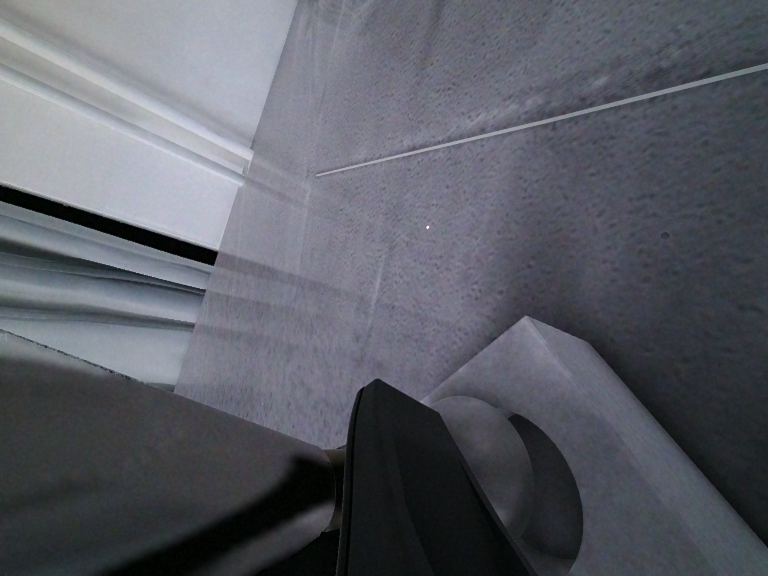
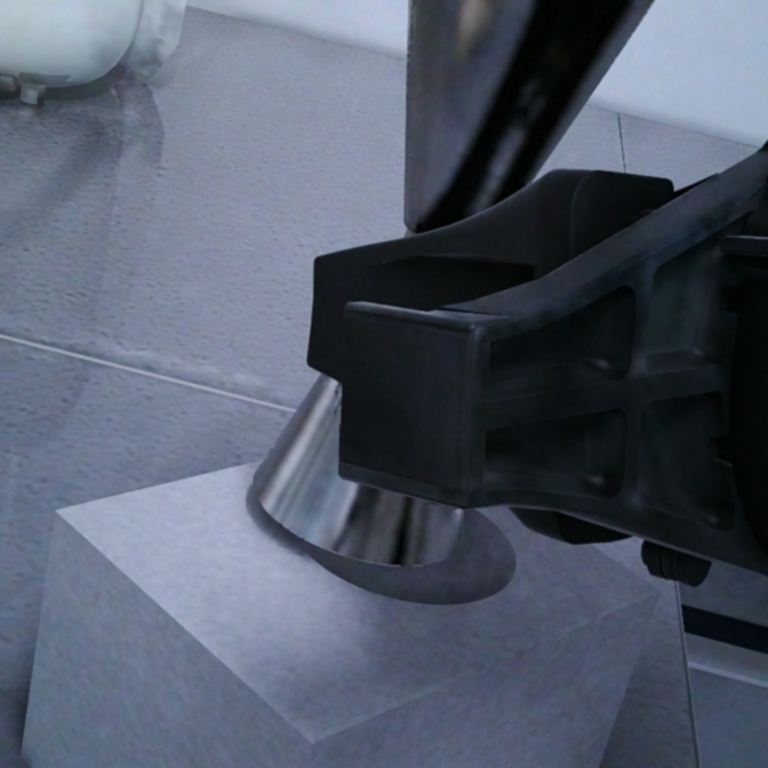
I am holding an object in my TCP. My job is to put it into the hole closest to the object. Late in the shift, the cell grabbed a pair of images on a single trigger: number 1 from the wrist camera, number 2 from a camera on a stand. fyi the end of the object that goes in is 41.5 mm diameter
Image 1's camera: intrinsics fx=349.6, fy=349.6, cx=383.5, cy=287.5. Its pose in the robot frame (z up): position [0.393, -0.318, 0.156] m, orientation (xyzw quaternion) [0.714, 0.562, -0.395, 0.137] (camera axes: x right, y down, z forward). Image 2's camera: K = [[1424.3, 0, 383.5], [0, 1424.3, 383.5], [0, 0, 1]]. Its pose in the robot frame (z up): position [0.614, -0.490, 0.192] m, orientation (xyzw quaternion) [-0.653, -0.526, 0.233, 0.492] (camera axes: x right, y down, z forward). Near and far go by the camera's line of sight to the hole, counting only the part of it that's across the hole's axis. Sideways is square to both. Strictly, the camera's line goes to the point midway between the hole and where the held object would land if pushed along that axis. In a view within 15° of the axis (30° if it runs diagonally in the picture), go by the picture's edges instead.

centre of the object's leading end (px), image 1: [462, 469]
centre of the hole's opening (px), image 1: [496, 490]
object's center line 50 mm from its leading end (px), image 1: [332, 487]
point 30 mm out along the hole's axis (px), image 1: [428, 508]
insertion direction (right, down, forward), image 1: [0.72, 0.25, 0.65]
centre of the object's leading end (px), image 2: [358, 506]
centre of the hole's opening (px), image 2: [404, 537]
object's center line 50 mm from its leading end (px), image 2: [435, 264]
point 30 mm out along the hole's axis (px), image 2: [440, 397]
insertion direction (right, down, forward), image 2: [-0.21, 0.89, 0.41]
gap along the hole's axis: 0.0033 m
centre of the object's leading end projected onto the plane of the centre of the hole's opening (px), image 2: [354, 521]
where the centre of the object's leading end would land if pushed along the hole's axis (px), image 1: [468, 468]
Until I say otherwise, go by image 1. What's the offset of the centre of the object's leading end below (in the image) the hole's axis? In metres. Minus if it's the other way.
-0.0068
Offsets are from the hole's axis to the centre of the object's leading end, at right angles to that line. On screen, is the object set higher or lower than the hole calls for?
higher
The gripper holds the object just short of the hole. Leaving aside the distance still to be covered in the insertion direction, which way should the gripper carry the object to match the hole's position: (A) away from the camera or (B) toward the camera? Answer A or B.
B
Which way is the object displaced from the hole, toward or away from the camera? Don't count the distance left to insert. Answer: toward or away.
away
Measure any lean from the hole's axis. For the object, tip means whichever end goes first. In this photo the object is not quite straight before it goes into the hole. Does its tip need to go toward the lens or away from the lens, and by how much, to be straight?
Toward the lens, 5°
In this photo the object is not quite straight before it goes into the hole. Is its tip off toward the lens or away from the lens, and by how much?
Away from the lens, 5°
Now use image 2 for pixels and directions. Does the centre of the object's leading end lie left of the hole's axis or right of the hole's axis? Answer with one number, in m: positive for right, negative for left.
-0.0098
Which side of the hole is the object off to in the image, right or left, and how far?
Left, 9.8 mm
